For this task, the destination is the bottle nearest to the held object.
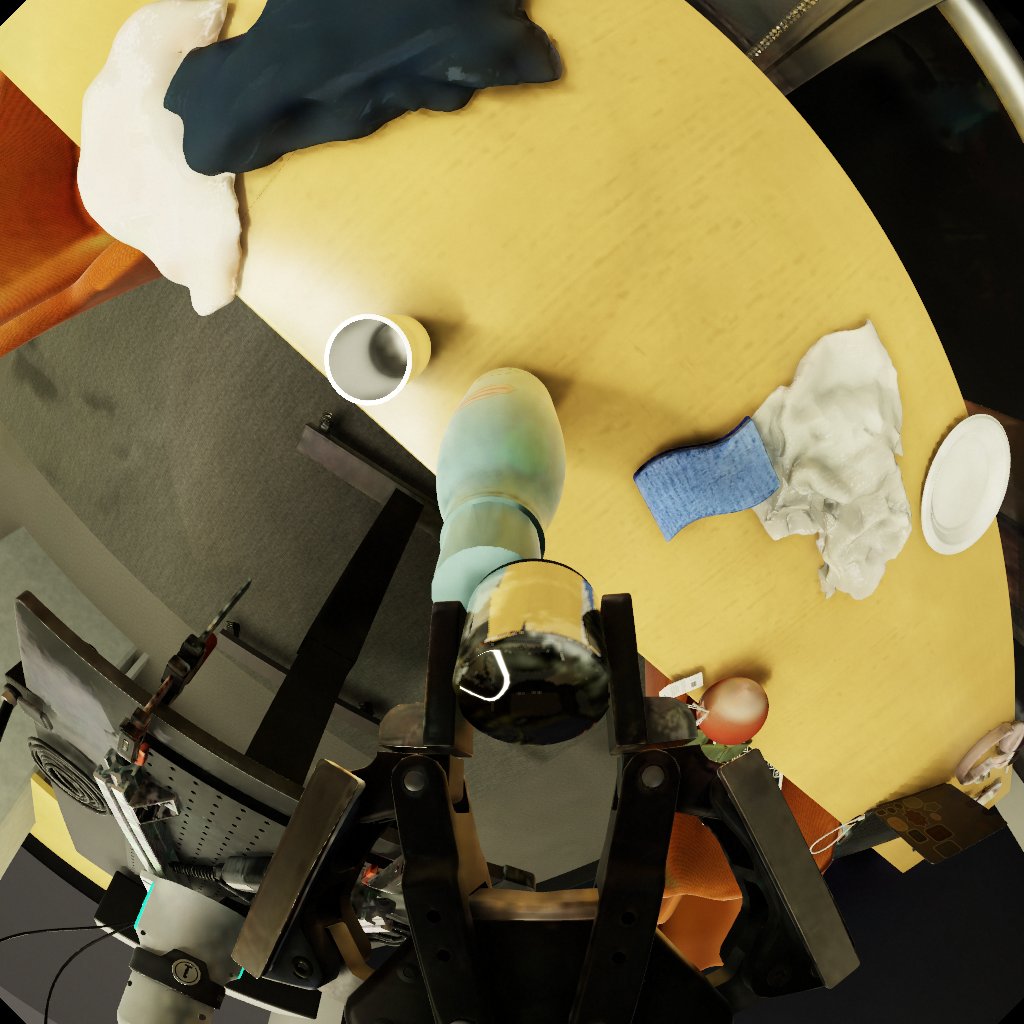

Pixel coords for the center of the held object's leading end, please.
[534, 613]
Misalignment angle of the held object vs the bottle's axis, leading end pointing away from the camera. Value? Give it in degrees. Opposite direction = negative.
-1
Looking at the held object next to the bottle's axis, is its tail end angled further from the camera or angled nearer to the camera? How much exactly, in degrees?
further, 1 degree
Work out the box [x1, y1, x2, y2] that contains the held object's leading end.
[470, 558, 598, 660]
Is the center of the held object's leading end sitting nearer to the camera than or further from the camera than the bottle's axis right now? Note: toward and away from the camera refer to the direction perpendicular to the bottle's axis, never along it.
further
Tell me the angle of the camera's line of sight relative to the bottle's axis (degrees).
34 degrees
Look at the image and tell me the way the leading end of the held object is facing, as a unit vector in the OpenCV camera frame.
[0.04, -0.42, 0.91]
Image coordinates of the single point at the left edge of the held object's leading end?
[470, 610]
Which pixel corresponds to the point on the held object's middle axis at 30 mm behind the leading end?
[534, 689]
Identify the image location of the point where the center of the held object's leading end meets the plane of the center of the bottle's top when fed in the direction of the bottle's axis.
[534, 608]
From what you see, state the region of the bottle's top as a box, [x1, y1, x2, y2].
[431, 546, 544, 640]
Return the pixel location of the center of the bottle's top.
[487, 596]
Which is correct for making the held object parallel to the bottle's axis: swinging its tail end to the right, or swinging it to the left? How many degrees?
right, 1 degree
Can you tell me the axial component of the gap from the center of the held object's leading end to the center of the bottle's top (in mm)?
2 mm
